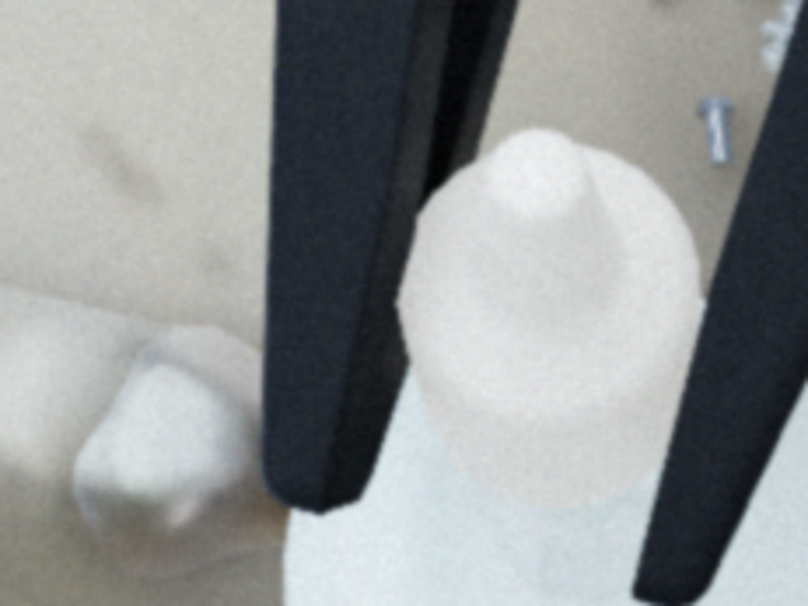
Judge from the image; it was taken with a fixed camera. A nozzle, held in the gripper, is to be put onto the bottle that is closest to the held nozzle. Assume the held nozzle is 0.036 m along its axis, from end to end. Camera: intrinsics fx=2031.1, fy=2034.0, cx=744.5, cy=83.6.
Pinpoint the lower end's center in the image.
(558, 370)
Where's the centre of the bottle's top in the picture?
(582, 450)
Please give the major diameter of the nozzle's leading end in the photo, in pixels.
279 px
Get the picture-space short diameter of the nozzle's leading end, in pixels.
271 px
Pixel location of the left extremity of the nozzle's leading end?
(418, 374)
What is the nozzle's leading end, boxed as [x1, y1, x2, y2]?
[419, 237, 696, 508]
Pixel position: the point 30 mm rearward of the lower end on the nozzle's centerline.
(554, 227)
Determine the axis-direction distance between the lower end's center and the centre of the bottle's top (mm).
11 mm
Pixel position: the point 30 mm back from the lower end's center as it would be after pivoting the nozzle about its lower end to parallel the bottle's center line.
(552, 169)
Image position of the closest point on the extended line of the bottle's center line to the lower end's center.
(582, 400)
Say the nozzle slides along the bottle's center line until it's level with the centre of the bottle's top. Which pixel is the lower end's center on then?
(560, 422)
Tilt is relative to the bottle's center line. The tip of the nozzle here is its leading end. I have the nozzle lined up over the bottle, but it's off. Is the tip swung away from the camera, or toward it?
Away from the camera.
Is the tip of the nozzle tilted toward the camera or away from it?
away
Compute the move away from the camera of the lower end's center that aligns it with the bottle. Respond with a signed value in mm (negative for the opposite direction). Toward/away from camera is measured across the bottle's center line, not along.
-2
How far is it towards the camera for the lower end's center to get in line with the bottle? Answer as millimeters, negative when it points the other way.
2
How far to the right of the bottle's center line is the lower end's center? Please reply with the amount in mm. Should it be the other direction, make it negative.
-1
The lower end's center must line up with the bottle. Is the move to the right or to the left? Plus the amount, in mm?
Right, 1 mm
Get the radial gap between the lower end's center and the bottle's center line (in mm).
2 mm
